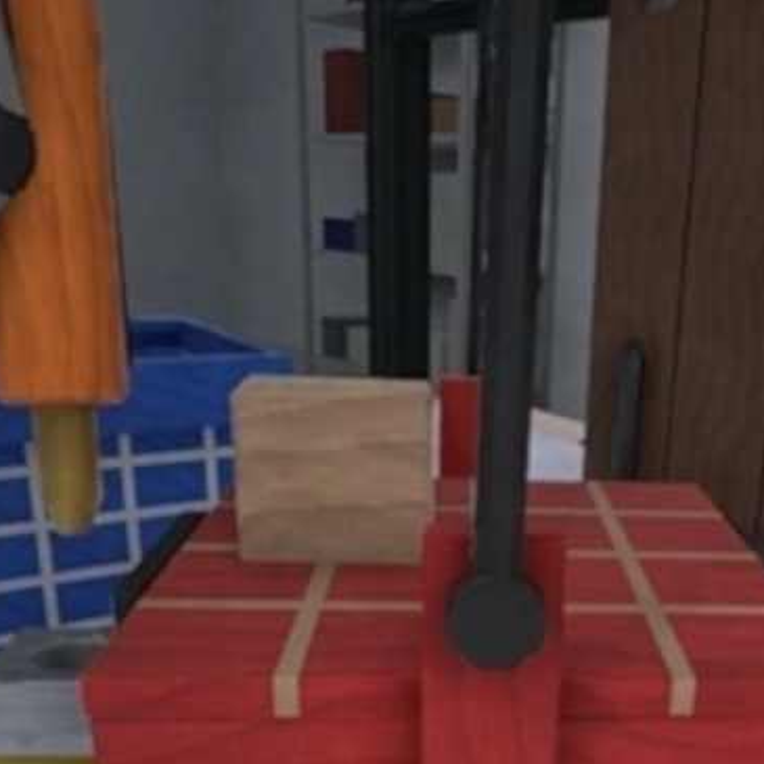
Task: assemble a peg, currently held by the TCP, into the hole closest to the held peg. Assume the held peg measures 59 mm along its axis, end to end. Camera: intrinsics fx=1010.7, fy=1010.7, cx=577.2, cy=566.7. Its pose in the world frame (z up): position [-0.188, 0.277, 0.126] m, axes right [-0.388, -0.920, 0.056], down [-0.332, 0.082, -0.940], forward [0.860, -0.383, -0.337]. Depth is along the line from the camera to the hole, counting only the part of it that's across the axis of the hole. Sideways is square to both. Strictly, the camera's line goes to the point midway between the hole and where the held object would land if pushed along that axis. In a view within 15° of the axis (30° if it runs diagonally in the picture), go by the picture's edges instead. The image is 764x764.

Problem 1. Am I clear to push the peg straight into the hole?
Not yet. Tilt the peg's top 9° towards the camera, pivoting on its leading end. Shift the peg 2 mm left. Then push it straight in.
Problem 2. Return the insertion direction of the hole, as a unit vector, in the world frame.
[0.00, 0.00, -1.00]
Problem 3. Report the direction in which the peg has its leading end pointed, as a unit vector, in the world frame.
[-0.16, 0.01, -0.99]
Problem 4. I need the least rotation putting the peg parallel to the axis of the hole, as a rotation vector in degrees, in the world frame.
[-1, -9, 0]
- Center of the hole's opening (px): (73, 653)
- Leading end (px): (75, 532)
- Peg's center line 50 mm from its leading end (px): (33, 73)
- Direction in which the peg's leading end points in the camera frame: [0.00, 0.98, 0.19]
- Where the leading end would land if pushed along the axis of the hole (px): (89, 652)
